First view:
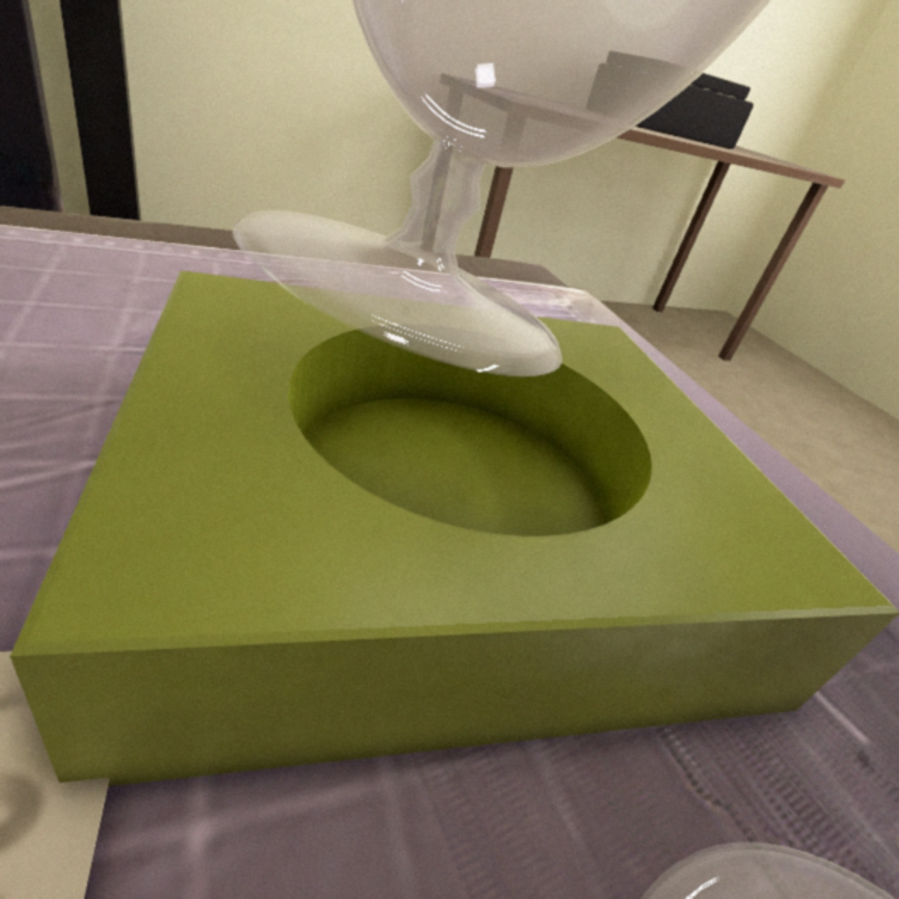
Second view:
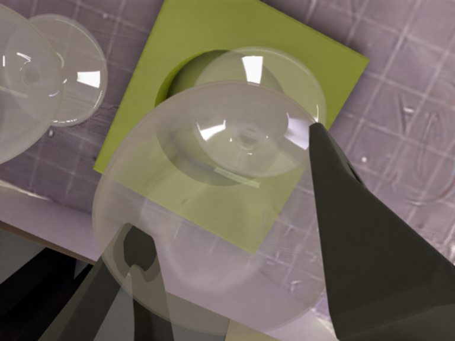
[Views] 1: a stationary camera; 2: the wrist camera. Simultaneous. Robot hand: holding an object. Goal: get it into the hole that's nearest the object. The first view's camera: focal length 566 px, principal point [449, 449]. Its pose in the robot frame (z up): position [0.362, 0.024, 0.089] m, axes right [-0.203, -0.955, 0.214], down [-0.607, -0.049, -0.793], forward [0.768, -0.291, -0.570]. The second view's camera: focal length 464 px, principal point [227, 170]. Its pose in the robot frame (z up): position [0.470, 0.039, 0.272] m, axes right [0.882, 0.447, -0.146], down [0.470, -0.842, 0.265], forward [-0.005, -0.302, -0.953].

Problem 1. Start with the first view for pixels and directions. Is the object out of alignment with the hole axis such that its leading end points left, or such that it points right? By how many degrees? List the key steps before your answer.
Leading end at [408, 291]
30 mm back along its center line: [467, 131]
If it were straight, that would be at [439, 121]
The difference has a component of 28.7 px right
At about 5.86 px/mm, that's 28.7 / 5.86 = 4.9 mm
Its tail end leans asin(4.9 / 30) = 9° that way, so its leading end points left
Final answer: 9 degrees left
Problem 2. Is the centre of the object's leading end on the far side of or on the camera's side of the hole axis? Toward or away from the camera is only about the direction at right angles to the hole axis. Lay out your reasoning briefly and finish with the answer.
The first view: leading end at [408, 291], hole at [475, 405]
The second view: leading end at [256, 115], hole at [220, 120]
Let g be the gap along the axis, d the offset away from the first view's camera, and s the offset to the right in the first view
s ≈ -18.2 mm
In the first view it looks 18.1 mm out along the axis: 0.87 g + 0.49 d + 0.05 s = 18.1
In the second view it looks 10.7 mm across the axis (right is positive): 1.0 d + 0.01 s = 10.7
Solving: g = 15.7 mm, d = 10.9 mm
Final answer: far side
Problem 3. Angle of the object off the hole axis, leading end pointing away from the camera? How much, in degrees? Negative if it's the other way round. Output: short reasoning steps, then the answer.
If it were straight, the object would be seen about 70° from end-on
It's seen about 76° from end-on
Its tail end leans 76 - 70 = 6° away from the camera, so its leading end points towards the camera
Final answer: -6
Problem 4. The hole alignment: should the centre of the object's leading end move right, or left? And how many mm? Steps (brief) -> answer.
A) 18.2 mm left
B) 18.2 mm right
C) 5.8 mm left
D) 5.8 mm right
Leading end at [408, 291], hole at [475, 405]
Gap along the axis ≈ 15.7 mm
Pushed straight in, it lands at [395, 360]
Its miss has a component of 87.8 px left
Scale that way ≈ 4.82 px/mm
Offset = 87.8 / 4.82 = 18.2 mm
Final answer: B
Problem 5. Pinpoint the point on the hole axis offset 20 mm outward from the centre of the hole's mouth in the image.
[502, 312]
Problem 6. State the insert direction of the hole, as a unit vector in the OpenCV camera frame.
[-0.21, 0.79, 0.57]
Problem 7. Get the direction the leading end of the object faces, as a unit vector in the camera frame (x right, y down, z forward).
[-0.38, 0.81, 0.46]
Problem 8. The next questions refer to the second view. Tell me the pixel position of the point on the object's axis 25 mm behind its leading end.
[249, 135]
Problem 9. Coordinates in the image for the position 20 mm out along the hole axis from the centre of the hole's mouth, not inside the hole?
[213, 127]
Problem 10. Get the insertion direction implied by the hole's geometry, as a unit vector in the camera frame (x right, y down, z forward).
[0.15, -0.26, 0.95]
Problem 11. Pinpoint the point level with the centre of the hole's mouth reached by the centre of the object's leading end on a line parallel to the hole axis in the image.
[259, 110]
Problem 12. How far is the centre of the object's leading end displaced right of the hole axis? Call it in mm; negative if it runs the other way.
+20.4
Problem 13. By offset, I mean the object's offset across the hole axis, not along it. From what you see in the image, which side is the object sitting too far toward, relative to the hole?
The right
